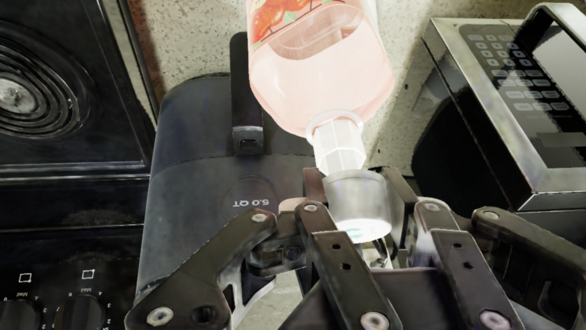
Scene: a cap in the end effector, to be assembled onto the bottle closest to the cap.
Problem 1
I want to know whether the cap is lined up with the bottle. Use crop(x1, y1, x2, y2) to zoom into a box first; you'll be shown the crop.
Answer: crop(250, 80, 450, 280)
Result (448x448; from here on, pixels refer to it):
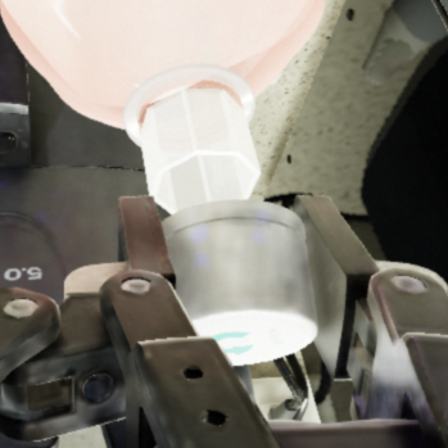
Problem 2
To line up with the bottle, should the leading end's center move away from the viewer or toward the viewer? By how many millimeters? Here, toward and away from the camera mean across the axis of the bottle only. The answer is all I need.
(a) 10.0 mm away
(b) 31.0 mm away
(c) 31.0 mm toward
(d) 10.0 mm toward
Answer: a
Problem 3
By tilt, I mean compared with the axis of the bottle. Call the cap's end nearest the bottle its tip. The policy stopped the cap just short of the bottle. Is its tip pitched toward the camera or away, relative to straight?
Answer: Its tip is pitched toward the camera.
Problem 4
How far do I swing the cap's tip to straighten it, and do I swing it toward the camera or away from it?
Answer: 4.9°, away from the camera
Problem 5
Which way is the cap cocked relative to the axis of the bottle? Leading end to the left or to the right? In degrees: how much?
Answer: 5.5 deg right
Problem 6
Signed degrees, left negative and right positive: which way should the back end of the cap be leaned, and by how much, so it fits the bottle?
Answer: +5.5°
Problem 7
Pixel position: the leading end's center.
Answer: x=227, y=235
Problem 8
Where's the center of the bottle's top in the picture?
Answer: x=204, y=185
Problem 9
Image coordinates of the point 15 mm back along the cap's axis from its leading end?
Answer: x=235, y=302
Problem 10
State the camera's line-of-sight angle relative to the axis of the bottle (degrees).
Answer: 53.9
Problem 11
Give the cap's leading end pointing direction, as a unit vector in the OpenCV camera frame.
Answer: [-0.02, -0.86, 0.52]
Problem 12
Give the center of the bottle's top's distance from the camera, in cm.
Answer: 19.0 cm
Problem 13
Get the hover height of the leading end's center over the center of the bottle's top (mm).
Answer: 21.2
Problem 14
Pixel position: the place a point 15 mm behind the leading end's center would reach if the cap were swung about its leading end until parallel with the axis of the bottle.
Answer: x=241, y=298
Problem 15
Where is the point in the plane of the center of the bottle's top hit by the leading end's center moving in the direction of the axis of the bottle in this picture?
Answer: x=208, y=157
